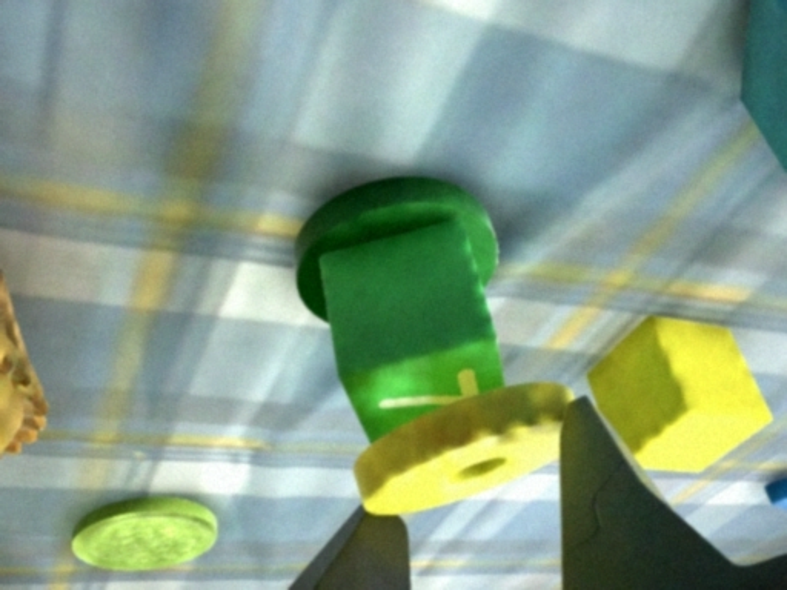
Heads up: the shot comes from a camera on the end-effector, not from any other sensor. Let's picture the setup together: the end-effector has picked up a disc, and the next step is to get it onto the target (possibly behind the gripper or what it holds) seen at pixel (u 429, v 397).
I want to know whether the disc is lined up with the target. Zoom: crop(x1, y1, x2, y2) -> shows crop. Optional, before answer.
crop(260, 220, 600, 560)
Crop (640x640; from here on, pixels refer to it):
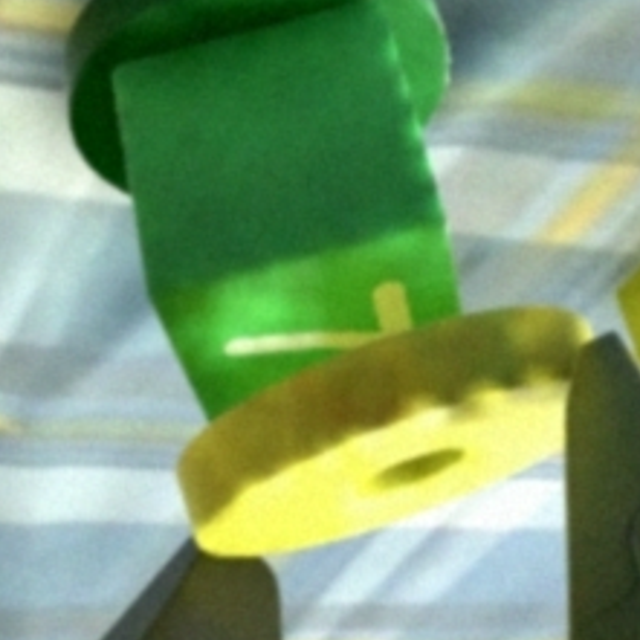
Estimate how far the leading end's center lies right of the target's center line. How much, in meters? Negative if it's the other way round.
0.0045
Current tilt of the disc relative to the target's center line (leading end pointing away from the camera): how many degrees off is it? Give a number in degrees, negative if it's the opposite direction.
-12
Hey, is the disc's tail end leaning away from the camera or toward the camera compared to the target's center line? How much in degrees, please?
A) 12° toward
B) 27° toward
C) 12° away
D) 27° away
C
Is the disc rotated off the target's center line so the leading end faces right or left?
left
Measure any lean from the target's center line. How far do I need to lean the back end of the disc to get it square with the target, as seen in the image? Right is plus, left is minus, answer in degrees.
-7°
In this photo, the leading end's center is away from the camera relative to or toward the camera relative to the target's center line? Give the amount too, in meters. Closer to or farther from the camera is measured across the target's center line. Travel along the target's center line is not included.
away, 0.0016 m
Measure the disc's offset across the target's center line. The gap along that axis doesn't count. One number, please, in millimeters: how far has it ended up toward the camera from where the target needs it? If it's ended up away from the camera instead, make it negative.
-1.6 mm
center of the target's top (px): [320, 335]
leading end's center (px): [381, 401]
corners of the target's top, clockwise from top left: [143, 299], [449, 221], [474, 366], [209, 432]
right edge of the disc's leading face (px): [585, 327]
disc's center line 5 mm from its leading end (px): [398, 447]
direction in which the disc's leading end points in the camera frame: [-0.32, -0.86, 0.41]
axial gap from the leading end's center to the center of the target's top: 0.0081 m
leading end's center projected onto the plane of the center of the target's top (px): [364, 332]
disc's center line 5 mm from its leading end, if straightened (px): [392, 445]
